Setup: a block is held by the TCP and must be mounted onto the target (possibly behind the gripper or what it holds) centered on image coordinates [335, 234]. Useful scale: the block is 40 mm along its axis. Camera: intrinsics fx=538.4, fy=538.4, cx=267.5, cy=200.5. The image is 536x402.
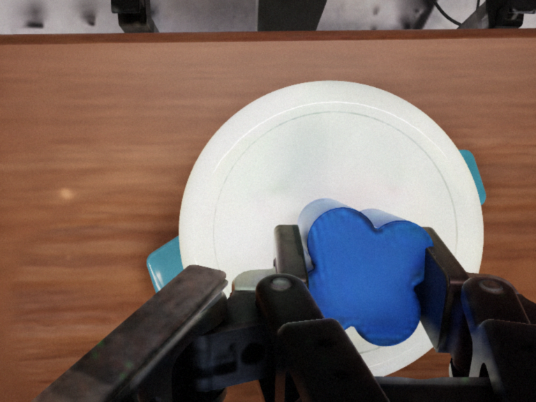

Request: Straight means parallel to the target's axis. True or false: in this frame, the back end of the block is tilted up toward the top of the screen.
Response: False
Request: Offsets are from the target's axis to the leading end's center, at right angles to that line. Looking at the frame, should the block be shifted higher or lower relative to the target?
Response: Higher
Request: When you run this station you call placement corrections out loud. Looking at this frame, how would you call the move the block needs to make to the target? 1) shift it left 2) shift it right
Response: 1
